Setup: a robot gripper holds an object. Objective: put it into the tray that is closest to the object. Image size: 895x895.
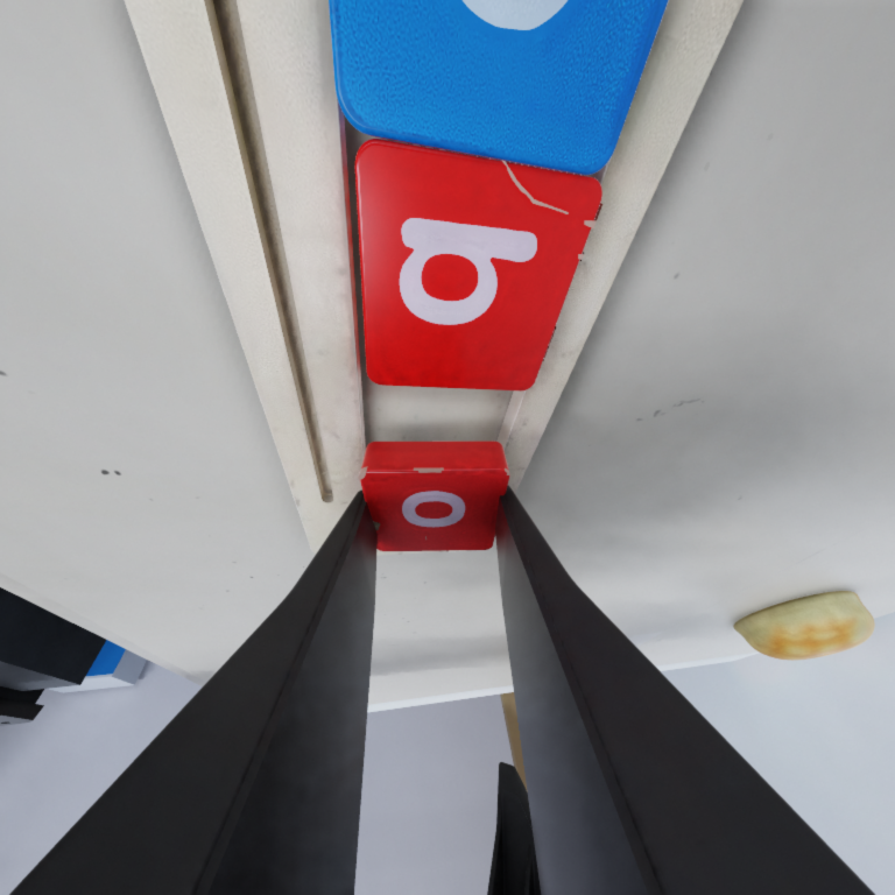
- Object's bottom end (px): (434, 486)
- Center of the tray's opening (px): (431, 482)
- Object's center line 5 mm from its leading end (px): (434, 502)
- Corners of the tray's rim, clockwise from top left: (356, 362), (532, 372), (469, 544), (370, 549)
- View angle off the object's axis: 49°
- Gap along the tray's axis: 3 mm
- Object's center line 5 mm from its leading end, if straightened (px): (436, 502)
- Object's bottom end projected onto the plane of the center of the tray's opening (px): (433, 478)
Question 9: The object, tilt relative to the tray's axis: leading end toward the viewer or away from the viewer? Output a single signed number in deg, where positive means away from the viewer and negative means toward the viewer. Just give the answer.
+3
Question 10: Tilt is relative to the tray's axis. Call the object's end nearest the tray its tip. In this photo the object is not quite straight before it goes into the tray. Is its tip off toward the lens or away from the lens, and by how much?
Away from the lens, 3°
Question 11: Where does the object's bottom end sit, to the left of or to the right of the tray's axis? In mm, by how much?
Right, 1 mm
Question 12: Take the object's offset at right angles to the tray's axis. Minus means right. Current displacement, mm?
-1 mm
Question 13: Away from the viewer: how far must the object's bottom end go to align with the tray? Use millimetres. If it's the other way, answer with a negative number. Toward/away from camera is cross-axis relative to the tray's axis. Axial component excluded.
+2
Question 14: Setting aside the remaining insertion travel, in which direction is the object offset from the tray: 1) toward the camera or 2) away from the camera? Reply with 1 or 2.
1
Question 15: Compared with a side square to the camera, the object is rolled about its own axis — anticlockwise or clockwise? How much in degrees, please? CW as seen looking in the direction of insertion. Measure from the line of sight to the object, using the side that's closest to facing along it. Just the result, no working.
0°
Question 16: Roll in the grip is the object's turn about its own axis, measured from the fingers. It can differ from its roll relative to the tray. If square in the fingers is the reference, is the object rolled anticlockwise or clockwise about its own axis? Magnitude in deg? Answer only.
Clockwise, 3°
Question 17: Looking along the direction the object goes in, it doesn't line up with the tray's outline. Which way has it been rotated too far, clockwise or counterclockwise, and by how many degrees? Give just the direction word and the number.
counterclockwise 6
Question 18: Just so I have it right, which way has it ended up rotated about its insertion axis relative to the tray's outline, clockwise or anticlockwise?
Anticlockwise
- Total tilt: 6°
